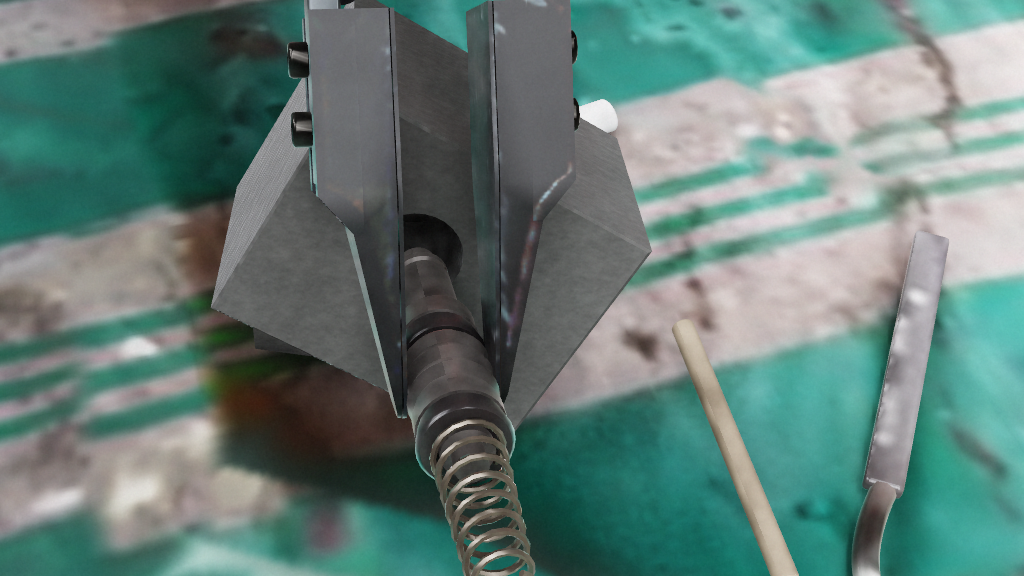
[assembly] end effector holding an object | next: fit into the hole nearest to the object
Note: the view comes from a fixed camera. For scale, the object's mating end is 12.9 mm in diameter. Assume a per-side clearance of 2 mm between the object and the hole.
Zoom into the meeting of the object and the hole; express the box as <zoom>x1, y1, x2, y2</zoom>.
<zoom>300, 100, 620, 420</zoom>
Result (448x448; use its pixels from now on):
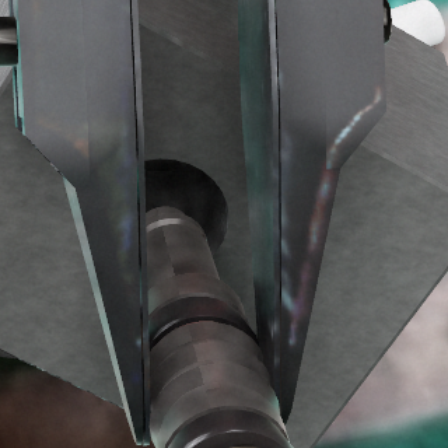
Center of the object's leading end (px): [163, 230]
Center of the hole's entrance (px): [161, 218]
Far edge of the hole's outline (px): [163, 276]
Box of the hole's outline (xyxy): [95, 159, 228, 275]
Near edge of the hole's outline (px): [160, 158]
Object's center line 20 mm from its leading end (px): [185, 309]
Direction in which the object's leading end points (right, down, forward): [-0.18, -0.47, 0.86]
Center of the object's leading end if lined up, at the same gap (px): [162, 242]
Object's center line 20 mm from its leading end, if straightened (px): [165, 315]
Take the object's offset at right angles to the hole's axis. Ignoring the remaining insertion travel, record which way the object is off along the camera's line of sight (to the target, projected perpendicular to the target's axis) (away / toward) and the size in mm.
Toward, 1.7 mm
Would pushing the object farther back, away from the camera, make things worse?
No
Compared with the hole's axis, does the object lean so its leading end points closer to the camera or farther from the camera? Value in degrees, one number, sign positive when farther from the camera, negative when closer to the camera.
2
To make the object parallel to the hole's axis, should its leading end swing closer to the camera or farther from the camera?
Closer
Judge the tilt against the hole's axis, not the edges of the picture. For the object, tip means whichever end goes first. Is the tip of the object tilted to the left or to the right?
The tip is tilted to the left.
